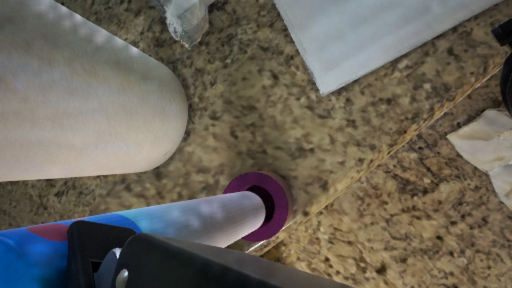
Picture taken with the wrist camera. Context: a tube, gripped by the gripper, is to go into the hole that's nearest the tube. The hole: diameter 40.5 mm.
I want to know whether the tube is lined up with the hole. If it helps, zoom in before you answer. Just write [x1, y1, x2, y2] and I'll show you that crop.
[180, 130, 330, 280]
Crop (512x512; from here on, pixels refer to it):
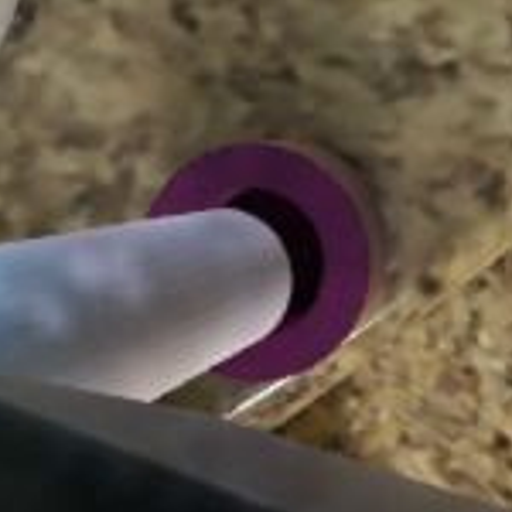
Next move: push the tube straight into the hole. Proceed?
No. Swing the tube's tail end 4° right, pivoting on its leading end. Then slide it straight in.
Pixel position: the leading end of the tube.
(227, 277)
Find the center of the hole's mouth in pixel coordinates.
(251, 262)
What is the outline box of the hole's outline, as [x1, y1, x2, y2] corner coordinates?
[181, 187, 323, 337]
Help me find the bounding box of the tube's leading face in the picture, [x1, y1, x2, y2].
[164, 208, 292, 346]
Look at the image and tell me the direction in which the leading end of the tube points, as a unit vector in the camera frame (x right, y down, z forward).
[0.28, 0.06, 0.96]
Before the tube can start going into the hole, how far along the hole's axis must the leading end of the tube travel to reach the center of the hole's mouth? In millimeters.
Can't tell exactly when looking along the axis: roughly 2 to 36 mm. A side view would settle it.
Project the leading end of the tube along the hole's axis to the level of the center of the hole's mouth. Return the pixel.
(250, 264)
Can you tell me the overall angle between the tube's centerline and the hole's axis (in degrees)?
4
